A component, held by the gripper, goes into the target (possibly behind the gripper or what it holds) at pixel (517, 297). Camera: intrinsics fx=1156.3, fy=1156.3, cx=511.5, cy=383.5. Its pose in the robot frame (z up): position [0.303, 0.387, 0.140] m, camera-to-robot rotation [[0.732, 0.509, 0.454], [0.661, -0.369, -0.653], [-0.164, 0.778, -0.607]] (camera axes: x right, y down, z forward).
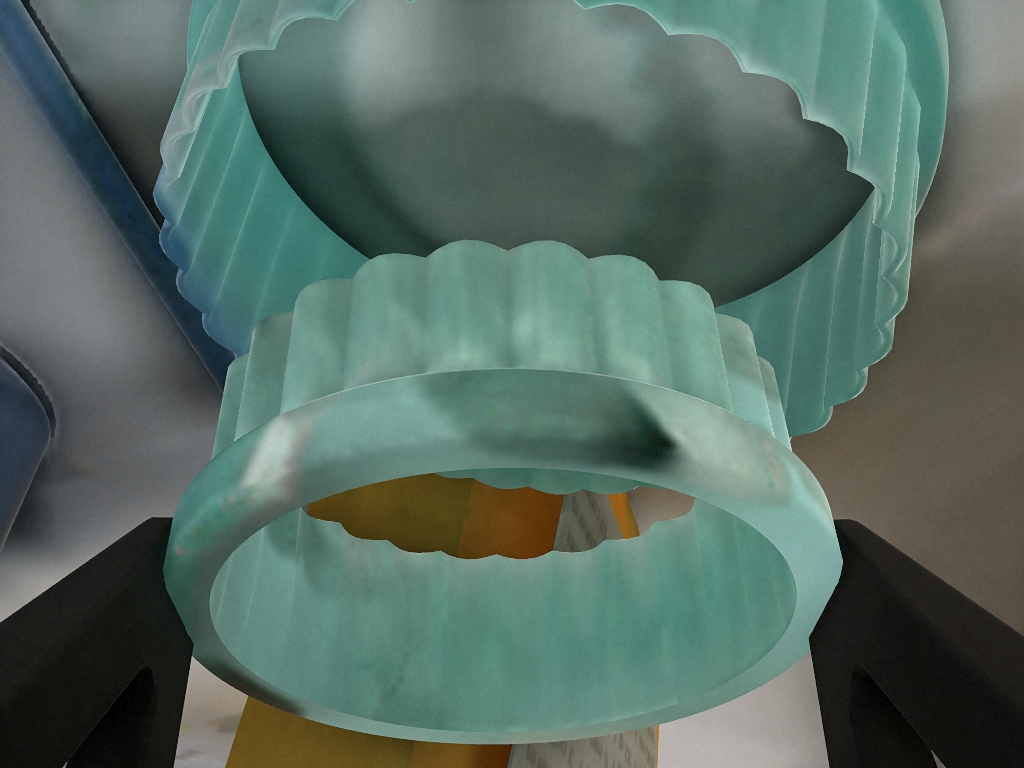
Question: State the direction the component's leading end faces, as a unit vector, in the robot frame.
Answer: [-0.15, -0.11, -0.98]
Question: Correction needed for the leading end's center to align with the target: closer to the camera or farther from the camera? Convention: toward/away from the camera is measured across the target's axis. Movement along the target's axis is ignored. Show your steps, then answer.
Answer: Leading end at (500, 429), target at (517, 297)
Gap along the axis ≈ 9.3 mm
Pushed straight in, it lands at (514, 367)
Its miss has a component of 68.5 px farther from the camera
Scale that way ≈ 5.6 px/mm
Offset = 68.5 / 5.6 = 12.2 mm
So: closer
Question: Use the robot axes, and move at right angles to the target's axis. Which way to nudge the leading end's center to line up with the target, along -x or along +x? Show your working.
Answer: Move right ≈ -1.3 mm, along [0.83, 0.56, 0.00]
Move farther from the camera ≈ -12.2 mm, along [0.56, -0.83, 0.00]
x: -1.3 × 0.83 + -12.2 × 0.56 = -7.9 mm
So: -x
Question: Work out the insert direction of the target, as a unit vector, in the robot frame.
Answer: [0.00, 0.00, -1.00]
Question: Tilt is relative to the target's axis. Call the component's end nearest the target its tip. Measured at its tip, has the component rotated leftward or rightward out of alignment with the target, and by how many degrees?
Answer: Leftward, 11°
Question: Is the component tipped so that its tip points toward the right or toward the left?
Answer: Its tip points toward the left.
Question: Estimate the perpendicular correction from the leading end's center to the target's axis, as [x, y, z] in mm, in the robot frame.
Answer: [-8.0, 9.3, 0.0]
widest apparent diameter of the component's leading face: 555 px
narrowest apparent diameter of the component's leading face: 326 px
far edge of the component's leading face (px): (471, 561)
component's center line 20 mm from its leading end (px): (503, 588)
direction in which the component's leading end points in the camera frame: [-0.02, -0.80, 0.60]
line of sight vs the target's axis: 48°
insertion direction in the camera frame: [0.16, -0.78, 0.61]
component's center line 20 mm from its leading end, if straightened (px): (467, 585)
